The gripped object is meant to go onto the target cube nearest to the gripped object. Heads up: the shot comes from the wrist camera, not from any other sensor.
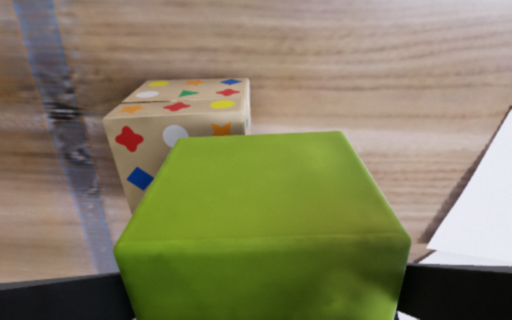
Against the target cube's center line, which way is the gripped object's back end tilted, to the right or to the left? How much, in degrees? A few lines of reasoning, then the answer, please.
Leading end at (263, 201)
30 mm back along its center line: (264, 260)
If it were straight, that would be at (265, 262)
The difference has a component of 1.7 px to the left
At about 3.34 px/mm, that's 1.7 / 3.34 = 0.5 mm
Its back end leans asin(0.5 / 30) = 1° that way, so its leading end points to the right
Answer: 1° left
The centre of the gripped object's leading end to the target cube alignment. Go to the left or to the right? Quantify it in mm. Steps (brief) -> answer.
Leading end at (263, 201), target cube at (183, 176)
Gap along the axis ≈ 14.4 mm
Pushed straight on, it lands at (262, 181)
Its miss has a component of 78.4 px to the right
Scale that way ≈ 2.39 px/mm
Offset = 78.4 / 2.39 = 32.8 mm
Answer: 32.8 mm left
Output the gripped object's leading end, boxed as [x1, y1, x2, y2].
[176, 129, 343, 258]
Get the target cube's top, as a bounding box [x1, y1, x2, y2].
[99, 110, 252, 229]
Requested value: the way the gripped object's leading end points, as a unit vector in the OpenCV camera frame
[0.01, -0.46, 0.89]
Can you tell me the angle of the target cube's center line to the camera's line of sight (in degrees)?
34
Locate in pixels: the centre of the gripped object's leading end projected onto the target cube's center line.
(175, 196)
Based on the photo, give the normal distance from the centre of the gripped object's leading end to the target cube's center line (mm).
33.1
